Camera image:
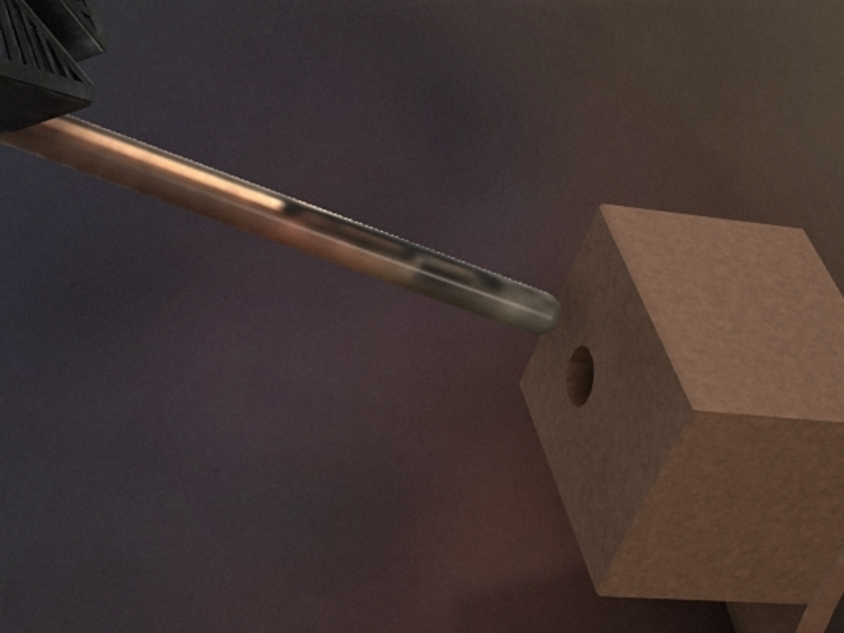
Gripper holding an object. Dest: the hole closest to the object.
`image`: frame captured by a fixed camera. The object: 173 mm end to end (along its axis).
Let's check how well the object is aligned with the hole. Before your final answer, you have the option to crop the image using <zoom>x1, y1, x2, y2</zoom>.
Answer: <zoom>380, 210, 690, 520</zoom>
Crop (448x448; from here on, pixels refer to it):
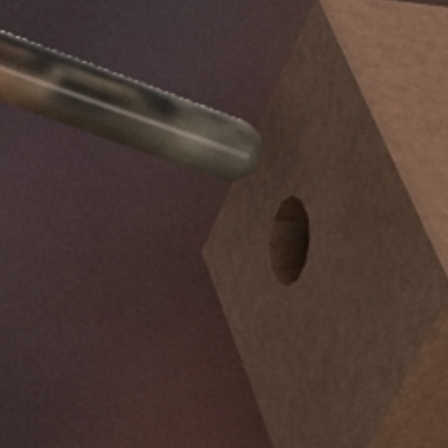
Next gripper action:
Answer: Tilt the object's tail end 13° down in the image, pivoting on its leading end. Move the object 9.5 mm down in the image and 6.6 mm away from the camera. Then slide it straight in.
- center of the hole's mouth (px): [289, 240]
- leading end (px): [250, 157]
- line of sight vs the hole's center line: 64°
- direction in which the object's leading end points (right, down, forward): [0.88, 0.31, 0.37]
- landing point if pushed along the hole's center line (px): [320, 164]
